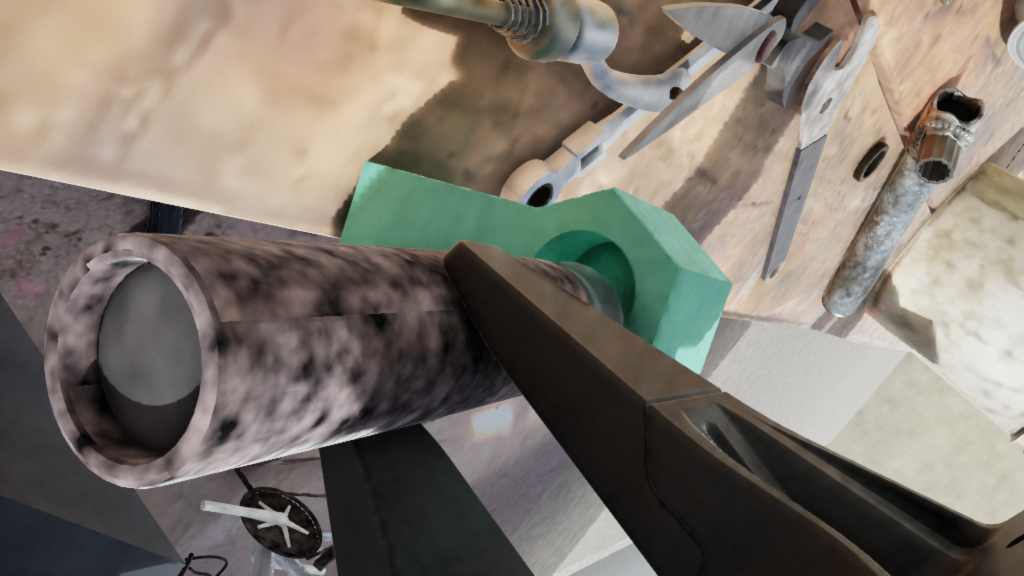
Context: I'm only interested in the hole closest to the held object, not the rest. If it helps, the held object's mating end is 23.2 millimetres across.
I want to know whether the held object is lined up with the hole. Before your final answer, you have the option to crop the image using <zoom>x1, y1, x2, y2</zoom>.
<zoom>270, 86, 760, 576</zoom>
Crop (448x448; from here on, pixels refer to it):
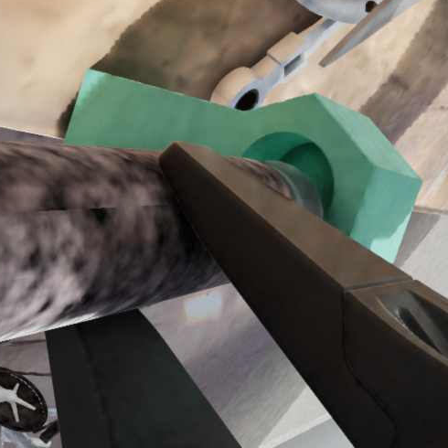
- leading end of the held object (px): (273, 214)
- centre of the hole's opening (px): (281, 186)
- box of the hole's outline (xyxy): [232, 131, 333, 241]
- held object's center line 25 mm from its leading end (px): (218, 218)
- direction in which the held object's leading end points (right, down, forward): [0.46, 0.00, 0.89]
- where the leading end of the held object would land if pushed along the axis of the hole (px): (281, 215)
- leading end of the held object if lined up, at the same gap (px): (274, 185)
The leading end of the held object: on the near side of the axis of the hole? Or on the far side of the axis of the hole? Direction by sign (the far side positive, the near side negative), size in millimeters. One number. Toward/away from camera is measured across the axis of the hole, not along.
-0.9
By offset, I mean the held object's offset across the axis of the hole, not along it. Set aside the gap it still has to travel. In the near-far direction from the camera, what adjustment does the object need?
Move it farther from the camera.
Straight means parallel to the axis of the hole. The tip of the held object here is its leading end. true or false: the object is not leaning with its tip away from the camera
false
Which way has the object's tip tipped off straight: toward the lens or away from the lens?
Away from the lens, by 1.8°.
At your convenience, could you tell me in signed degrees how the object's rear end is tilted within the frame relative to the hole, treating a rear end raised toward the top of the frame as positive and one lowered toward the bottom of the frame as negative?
-4.1°
